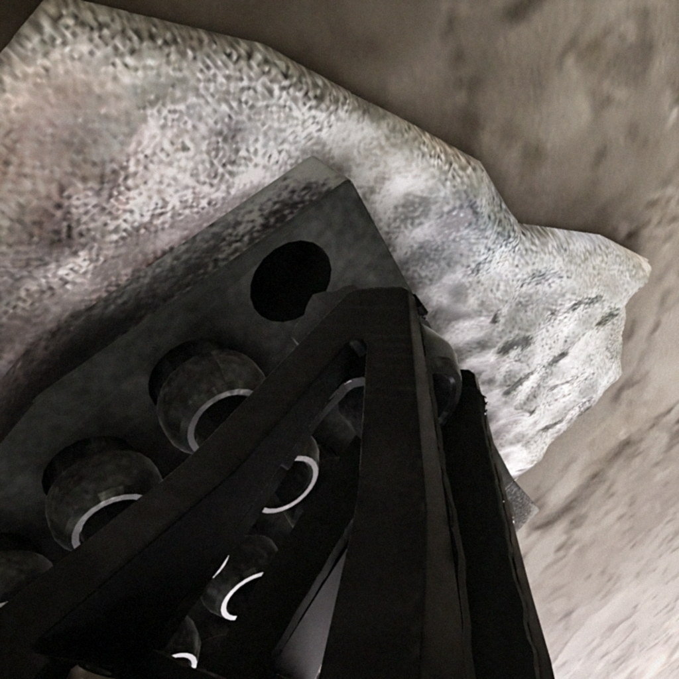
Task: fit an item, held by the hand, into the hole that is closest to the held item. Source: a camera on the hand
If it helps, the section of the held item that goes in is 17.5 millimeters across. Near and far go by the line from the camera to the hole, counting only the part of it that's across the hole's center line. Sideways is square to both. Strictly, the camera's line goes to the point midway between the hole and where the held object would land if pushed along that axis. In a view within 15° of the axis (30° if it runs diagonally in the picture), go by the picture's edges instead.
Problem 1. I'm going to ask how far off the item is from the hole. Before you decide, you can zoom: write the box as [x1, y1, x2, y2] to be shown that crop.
[200, 200, 390, 390]
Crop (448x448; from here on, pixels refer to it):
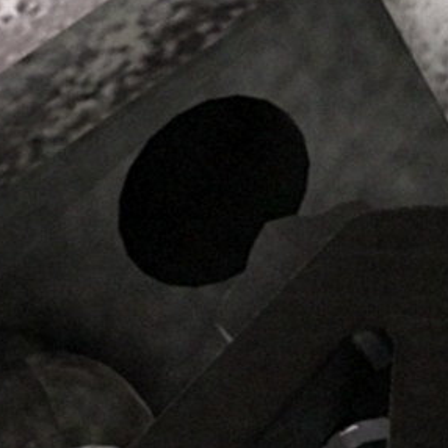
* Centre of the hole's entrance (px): (215, 193)
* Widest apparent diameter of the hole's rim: 215 px
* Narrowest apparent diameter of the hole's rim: 163 px
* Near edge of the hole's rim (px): (153, 133)
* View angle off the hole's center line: 41°
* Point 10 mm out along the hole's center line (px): (274, 250)
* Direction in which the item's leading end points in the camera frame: [-0.54, -0.50, 0.67]
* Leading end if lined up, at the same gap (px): (300, 275)
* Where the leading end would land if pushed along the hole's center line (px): (222, 208)

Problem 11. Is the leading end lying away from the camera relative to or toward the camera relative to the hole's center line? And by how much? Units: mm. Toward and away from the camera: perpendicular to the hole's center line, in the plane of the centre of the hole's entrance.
1.7 mm away

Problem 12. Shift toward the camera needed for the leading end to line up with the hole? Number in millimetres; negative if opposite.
1.7

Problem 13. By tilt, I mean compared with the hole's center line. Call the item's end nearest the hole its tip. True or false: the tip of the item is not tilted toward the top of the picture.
True
